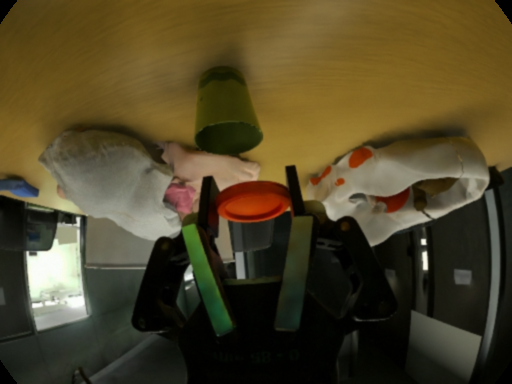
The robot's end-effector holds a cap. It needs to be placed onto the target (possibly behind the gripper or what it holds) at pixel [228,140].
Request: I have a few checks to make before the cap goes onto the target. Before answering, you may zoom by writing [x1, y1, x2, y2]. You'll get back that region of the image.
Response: [130, 50, 330, 250]
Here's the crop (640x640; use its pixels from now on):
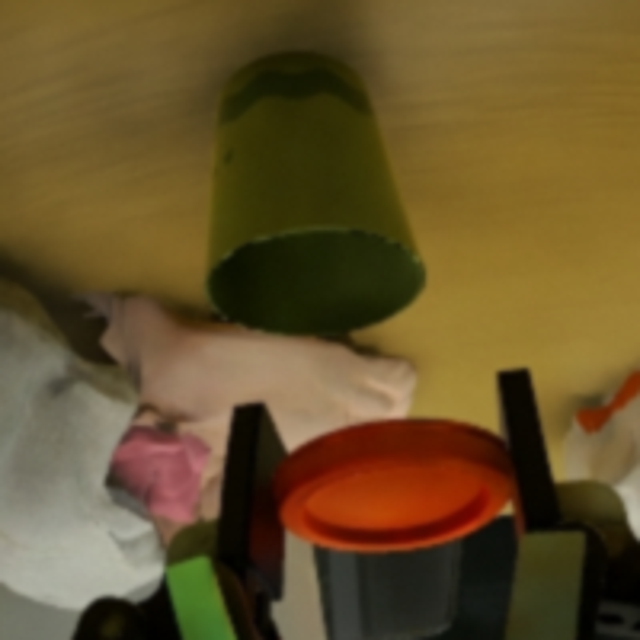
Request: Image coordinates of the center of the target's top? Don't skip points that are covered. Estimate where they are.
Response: (315, 290)
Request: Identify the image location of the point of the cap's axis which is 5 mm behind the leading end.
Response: (396, 501)
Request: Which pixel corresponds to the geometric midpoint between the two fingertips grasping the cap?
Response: (385, 403)
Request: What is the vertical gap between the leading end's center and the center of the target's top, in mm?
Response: 35.4 mm
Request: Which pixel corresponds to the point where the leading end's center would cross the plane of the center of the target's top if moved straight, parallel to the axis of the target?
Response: (382, 327)
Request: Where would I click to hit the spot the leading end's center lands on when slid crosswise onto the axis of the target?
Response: (322, 462)
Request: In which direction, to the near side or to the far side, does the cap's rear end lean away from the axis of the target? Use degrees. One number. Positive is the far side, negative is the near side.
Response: -13.9
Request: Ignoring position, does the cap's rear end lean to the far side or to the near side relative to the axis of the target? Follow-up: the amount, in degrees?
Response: near side, 13.9 degrees
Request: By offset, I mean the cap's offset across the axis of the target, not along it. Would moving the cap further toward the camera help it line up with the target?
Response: Yes
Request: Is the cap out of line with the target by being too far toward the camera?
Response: No
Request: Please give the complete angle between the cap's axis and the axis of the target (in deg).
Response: 13.9 degrees
